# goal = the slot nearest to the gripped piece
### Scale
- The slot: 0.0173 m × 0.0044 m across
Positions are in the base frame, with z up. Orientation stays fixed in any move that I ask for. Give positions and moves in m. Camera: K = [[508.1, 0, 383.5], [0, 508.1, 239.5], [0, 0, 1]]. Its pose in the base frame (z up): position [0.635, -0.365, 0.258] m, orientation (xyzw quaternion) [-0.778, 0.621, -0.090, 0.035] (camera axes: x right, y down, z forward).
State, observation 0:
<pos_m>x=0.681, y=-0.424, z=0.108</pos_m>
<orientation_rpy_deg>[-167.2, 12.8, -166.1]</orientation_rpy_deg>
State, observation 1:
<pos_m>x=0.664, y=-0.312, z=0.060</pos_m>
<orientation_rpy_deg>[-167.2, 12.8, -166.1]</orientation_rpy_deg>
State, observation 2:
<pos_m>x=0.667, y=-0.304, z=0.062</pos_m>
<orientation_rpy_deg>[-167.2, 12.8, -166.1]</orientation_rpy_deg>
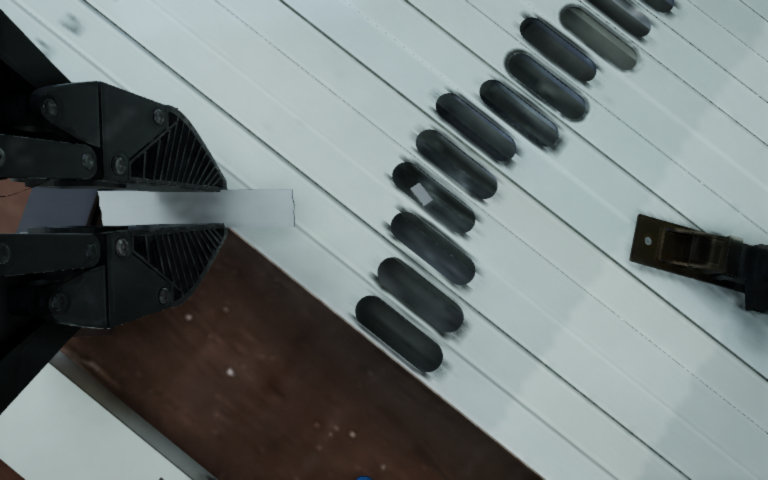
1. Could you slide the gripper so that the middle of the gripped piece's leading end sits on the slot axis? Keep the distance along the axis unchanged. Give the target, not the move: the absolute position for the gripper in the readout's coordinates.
x=0.669, y=-0.304, z=0.053
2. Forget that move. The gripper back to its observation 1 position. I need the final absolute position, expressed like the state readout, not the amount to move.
x=0.664, y=-0.312, z=0.060
